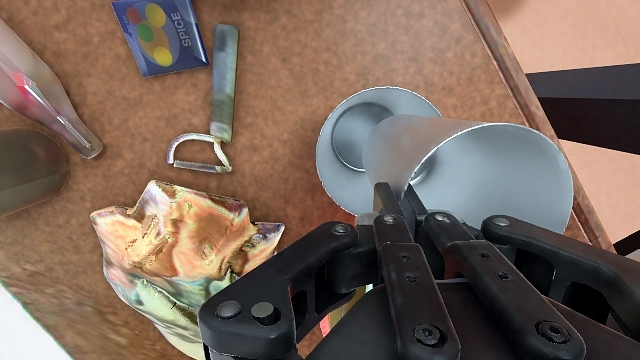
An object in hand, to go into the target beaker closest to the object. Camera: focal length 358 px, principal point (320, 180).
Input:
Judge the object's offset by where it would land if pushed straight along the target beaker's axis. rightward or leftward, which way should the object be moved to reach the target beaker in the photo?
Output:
leftward
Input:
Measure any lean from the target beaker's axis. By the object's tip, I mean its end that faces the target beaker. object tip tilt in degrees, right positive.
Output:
-7
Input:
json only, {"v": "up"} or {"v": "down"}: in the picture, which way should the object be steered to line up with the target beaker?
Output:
{"v": "down"}
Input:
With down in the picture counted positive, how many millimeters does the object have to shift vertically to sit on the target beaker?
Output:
7.3 mm
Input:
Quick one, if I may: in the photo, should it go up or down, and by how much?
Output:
Down, 7.3 mm
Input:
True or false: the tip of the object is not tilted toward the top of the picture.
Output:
False
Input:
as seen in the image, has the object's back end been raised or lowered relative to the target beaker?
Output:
it's been lowered.
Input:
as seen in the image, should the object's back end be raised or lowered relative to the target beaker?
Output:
it should be raised.
